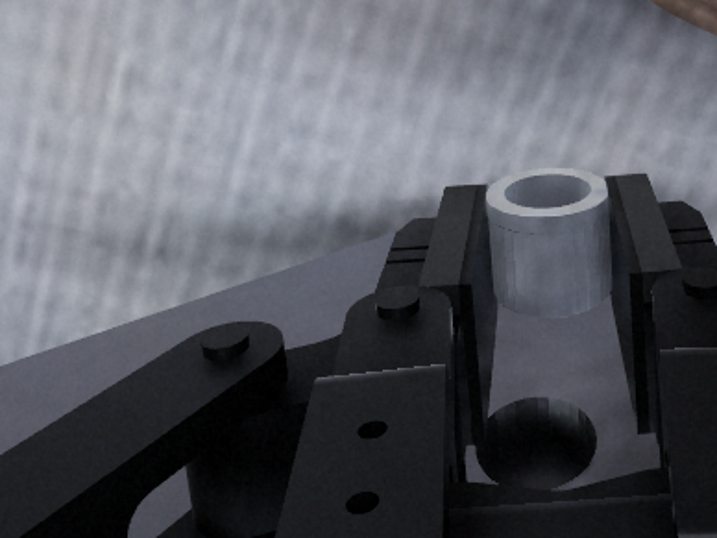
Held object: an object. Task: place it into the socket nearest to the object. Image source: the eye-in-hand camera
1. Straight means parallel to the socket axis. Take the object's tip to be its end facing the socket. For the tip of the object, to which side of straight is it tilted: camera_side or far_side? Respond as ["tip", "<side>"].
["tip", "camera_side"]
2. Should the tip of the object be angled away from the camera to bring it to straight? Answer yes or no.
yes
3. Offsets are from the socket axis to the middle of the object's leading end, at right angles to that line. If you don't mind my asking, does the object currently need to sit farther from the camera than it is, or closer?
closer
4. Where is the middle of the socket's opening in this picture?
(536, 441)
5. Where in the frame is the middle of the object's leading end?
(553, 289)
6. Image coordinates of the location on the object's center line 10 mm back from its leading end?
(549, 230)
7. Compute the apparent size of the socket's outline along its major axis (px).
121
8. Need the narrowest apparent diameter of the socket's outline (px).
93
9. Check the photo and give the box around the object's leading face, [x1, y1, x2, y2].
[493, 261, 613, 320]
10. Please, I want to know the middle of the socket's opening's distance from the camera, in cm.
17.5 cm
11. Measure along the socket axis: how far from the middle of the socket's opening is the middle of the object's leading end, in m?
0.027 m
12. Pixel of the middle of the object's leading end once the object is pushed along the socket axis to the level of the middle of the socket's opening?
(563, 423)
